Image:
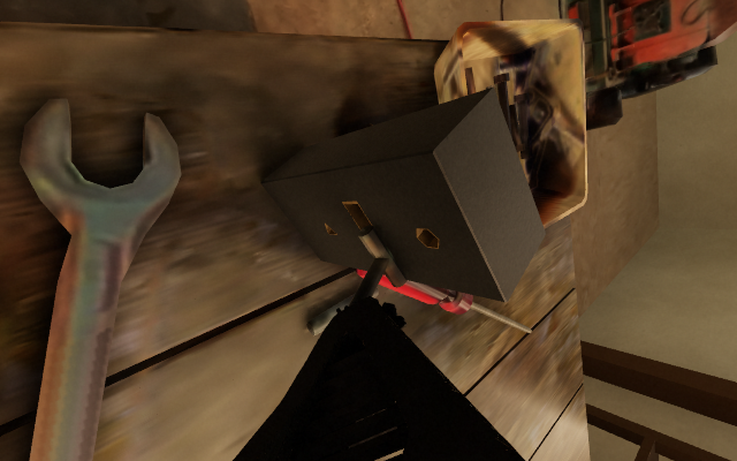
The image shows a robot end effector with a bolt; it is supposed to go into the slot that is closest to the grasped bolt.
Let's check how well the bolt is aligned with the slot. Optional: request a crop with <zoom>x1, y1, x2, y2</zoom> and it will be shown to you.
<zoom>310, 180, 460, 330</zoom>
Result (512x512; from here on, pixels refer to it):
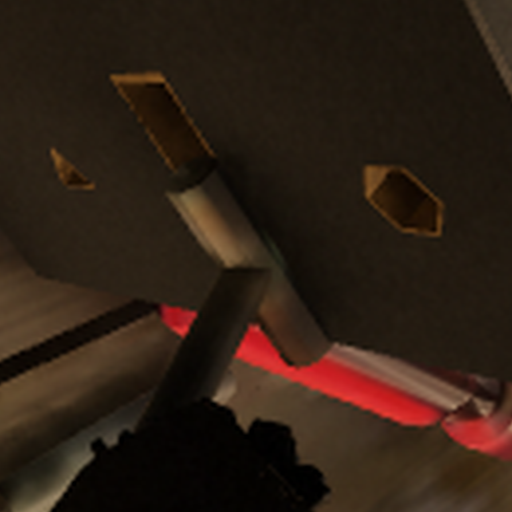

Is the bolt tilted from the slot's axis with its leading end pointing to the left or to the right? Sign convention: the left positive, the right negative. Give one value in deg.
9

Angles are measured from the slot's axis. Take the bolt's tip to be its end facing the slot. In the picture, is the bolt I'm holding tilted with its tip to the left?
Yes

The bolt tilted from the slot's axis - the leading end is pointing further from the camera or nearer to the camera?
further
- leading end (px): [263, 244]
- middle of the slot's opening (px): [206, 184]
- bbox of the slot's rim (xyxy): [116, 82, 292, 280]
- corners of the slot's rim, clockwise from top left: [116, 84], [164, 82], [292, 280], [243, 272]
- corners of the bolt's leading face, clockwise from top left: [185, 158], [221, 150], [336, 326], [300, 328]
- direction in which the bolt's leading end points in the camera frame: [0.40, -0.65, 0.65]
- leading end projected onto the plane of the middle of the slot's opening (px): [270, 235]
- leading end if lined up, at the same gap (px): [198, 193]
